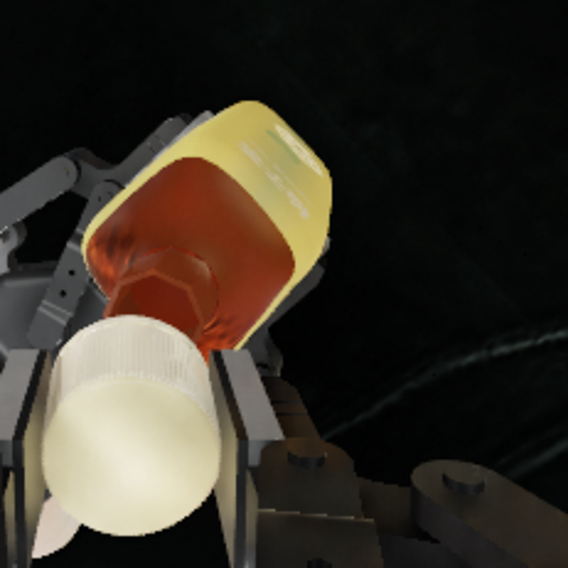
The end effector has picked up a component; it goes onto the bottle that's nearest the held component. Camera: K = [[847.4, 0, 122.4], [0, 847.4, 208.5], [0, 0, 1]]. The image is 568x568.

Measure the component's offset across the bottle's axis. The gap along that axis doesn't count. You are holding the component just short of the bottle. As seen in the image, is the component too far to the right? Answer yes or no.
Yes
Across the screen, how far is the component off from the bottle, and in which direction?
4 mm to the right
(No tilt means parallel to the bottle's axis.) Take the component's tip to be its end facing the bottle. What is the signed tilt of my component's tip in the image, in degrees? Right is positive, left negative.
-14°
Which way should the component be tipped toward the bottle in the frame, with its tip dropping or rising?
dropping
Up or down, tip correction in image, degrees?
Down 3°
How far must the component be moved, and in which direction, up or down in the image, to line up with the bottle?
1 mm up
